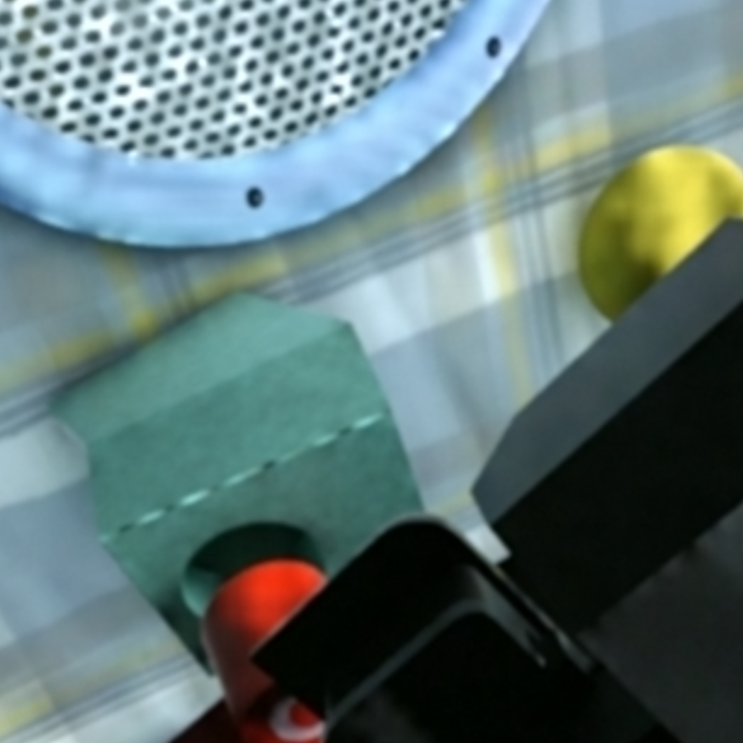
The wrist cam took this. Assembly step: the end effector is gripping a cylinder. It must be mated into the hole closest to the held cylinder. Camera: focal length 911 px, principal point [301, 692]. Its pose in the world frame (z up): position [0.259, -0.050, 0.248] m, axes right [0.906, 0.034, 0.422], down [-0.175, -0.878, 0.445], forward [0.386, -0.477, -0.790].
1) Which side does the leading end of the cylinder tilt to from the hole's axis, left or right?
left
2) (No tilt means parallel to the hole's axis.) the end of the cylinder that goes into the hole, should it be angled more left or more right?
right
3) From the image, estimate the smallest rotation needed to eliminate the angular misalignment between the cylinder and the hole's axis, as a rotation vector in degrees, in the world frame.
[4, -6, -2]
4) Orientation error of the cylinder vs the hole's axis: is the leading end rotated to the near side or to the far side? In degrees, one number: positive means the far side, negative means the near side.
2.0
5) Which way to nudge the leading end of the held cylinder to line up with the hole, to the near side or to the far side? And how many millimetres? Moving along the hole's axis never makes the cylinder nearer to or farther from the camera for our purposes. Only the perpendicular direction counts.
0 mm
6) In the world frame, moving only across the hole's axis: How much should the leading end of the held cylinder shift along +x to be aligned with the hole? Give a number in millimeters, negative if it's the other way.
0
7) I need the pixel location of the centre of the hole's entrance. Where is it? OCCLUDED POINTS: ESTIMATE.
[255, 577]
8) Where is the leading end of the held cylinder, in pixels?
[266, 614]
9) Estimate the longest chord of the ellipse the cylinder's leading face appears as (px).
138 px
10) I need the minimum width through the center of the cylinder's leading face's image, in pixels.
94 px
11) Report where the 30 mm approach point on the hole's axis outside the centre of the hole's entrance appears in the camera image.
[283, 683]
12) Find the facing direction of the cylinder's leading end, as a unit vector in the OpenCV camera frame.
[-0.34, -0.72, 0.60]
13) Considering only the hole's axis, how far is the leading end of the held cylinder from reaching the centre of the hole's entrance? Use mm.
11 mm
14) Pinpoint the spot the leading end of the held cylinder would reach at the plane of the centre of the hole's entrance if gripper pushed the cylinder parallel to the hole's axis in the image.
[256, 577]
